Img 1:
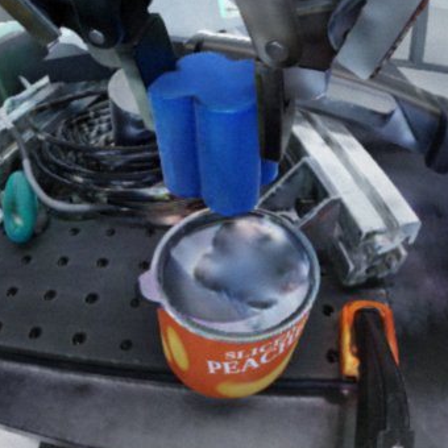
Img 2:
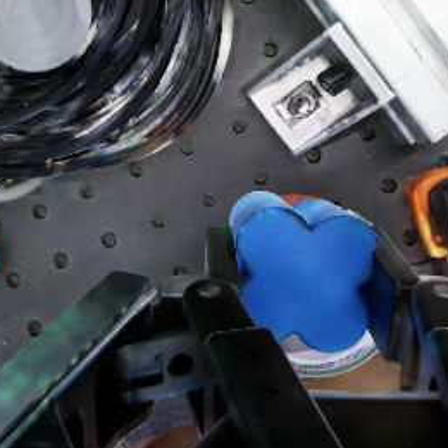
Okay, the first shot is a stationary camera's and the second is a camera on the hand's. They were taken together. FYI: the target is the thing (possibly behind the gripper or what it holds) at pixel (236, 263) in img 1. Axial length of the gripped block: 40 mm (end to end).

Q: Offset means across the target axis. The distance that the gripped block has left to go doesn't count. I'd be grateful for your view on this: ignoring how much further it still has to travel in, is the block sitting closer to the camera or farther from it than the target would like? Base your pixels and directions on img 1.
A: farther
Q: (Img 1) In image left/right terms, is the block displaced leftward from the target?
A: Yes
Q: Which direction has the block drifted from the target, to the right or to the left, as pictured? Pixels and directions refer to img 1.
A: It has drifted to the left.
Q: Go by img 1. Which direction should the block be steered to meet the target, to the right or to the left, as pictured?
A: It should be steered to the right.
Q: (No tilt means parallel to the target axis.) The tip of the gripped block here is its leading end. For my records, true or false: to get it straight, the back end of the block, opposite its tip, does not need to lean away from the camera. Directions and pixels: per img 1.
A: False
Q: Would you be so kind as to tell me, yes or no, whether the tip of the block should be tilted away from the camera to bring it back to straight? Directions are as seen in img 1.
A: No
